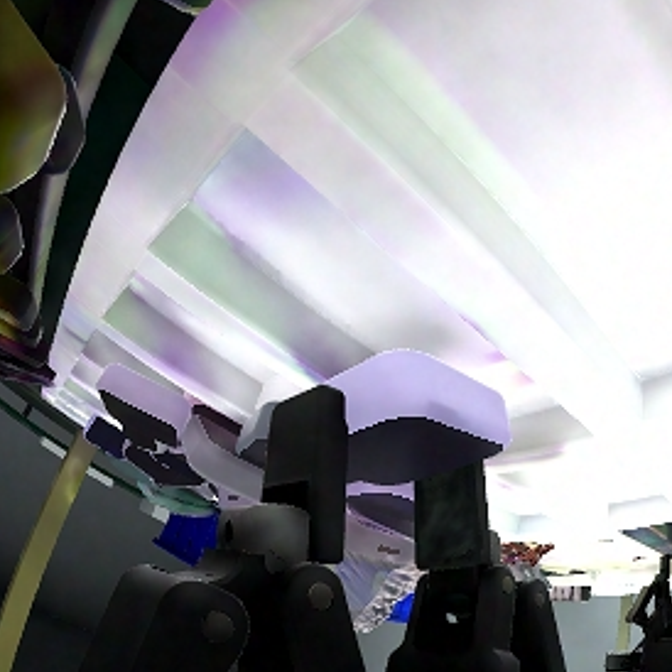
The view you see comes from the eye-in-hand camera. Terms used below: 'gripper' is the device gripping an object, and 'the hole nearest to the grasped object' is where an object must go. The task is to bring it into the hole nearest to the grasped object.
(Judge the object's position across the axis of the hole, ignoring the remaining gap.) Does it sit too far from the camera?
Yes.
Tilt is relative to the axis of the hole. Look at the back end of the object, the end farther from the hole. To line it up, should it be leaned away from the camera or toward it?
Away
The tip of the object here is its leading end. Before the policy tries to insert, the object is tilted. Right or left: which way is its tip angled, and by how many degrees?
Left, 15.6 degrees
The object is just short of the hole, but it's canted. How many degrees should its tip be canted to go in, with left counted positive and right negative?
-15.6°
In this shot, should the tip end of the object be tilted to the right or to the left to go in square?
It should be tilted to the right.
